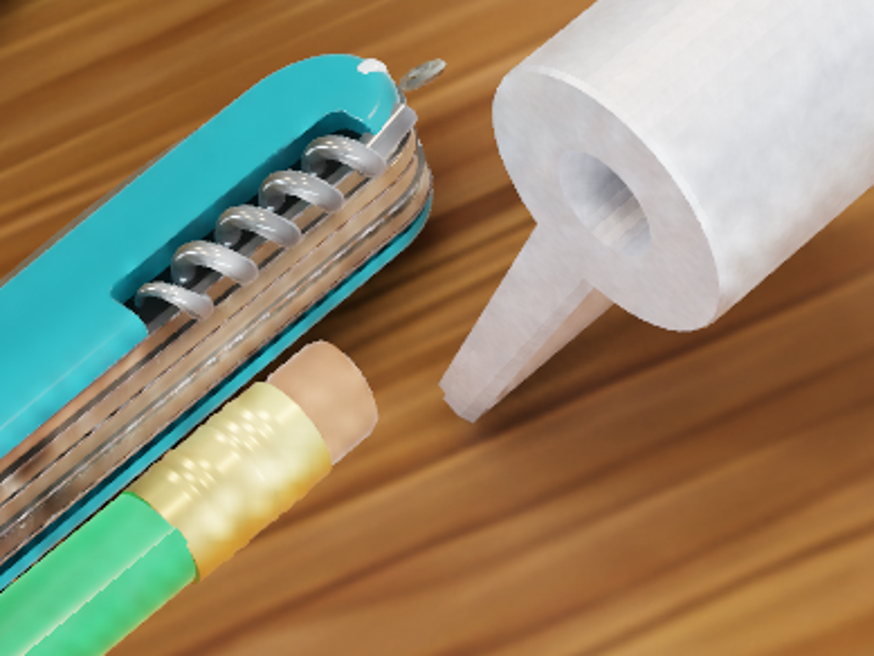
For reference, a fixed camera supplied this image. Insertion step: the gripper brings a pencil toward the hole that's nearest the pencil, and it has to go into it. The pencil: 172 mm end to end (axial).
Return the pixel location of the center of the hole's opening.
[603, 203]

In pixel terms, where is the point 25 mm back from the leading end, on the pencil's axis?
[101, 587]

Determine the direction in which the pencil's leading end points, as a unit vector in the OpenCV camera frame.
[0.72, -0.62, 0.32]

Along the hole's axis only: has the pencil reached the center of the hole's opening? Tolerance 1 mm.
No

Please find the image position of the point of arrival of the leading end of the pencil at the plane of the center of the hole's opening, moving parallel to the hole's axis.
[600, 173]

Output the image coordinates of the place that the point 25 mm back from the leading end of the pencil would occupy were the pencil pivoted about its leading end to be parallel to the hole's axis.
[101, 585]

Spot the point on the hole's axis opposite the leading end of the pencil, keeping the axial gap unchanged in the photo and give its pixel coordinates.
[358, 407]

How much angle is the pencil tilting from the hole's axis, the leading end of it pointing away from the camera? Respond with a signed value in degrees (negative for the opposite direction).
-1

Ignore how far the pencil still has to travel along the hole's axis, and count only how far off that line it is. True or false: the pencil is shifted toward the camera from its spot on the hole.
True

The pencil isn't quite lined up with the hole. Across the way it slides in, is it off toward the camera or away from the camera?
toward
